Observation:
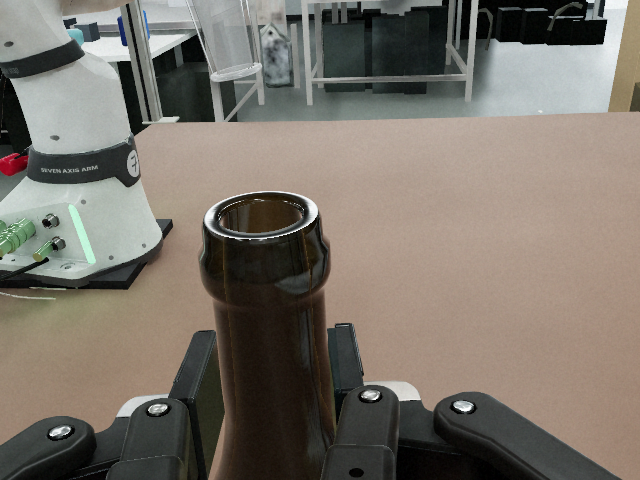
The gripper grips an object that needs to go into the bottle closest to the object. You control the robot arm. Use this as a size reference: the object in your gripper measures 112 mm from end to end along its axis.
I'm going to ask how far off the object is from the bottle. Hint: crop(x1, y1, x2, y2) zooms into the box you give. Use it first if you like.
crop(130, 10, 440, 320)
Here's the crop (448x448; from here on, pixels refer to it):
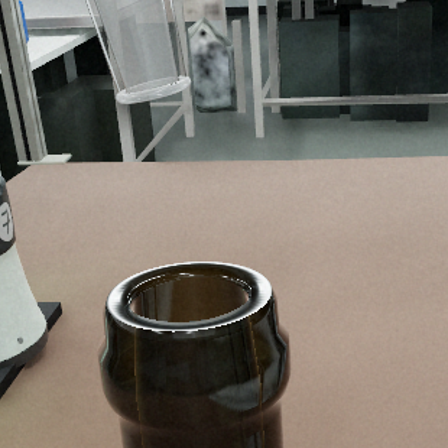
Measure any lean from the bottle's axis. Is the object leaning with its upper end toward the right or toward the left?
Its upper end is leaning toward the left.
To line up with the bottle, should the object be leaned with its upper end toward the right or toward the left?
Its upper end should be leaned toward the right.
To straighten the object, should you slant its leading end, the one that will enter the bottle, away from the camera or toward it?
away
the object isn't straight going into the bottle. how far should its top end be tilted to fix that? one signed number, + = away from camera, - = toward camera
-4°
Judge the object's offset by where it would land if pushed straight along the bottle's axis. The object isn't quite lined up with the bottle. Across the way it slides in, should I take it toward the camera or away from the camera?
toward
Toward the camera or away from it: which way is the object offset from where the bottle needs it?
Away
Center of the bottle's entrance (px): [189, 294]
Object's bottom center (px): [155, 94]
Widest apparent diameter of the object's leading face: 77 px
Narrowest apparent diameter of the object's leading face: 10 px
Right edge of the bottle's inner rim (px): [249, 288]
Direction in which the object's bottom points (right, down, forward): [0.21, 0.89, 0.42]
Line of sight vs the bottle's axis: 66 deg
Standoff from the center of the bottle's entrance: 30.9 mm
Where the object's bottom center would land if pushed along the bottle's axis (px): [174, 271]
